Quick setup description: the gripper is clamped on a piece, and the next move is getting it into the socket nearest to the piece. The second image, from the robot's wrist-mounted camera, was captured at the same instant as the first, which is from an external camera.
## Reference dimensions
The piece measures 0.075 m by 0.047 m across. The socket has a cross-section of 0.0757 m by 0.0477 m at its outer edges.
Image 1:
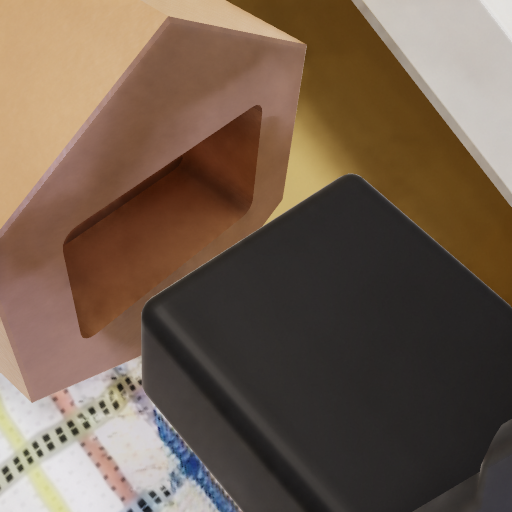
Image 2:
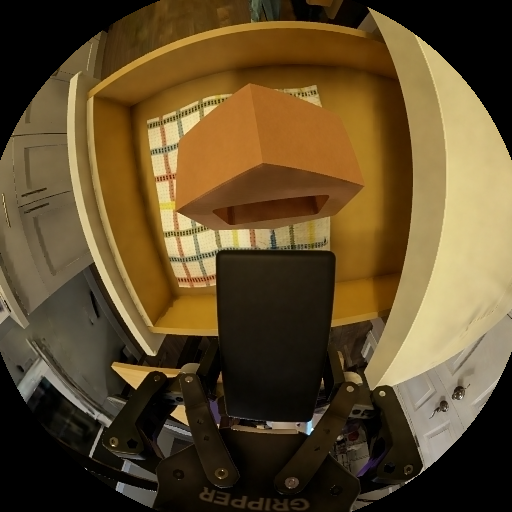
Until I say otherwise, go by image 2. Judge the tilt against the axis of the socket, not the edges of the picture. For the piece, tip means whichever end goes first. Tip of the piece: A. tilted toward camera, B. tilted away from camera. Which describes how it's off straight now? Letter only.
A
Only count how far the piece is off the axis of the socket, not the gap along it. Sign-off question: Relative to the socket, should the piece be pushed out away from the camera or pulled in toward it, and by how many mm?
In toward the camera, 1 mm
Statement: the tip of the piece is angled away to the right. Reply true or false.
true
